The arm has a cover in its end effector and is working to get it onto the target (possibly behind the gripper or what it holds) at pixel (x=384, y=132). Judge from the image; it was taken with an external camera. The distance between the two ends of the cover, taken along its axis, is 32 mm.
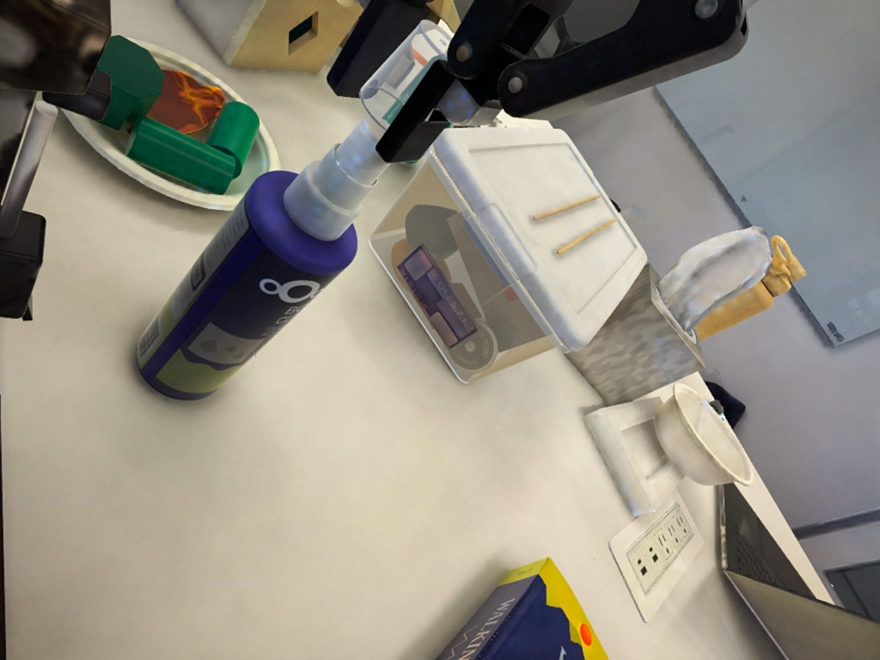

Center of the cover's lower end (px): (389, 113)
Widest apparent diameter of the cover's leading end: 75 px
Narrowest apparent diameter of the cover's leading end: 32 px
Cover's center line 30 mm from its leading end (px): (440, 45)
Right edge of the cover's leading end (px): (416, 138)
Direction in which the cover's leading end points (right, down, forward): [-0.62, 0.48, 0.62]
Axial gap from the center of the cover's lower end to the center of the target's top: 3 mm
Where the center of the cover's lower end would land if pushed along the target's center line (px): (383, 120)

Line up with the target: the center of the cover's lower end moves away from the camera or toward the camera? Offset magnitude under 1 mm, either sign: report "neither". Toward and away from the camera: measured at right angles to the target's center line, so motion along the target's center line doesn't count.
Toward

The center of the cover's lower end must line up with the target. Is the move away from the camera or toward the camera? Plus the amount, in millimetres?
Toward, 7 mm

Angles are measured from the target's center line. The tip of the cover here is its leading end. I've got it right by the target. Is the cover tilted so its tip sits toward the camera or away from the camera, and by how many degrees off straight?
Tip away from the camera, 3°

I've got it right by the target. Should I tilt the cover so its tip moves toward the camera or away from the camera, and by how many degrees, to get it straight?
Tip toward the camera, 3°
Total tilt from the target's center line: 5 degrees
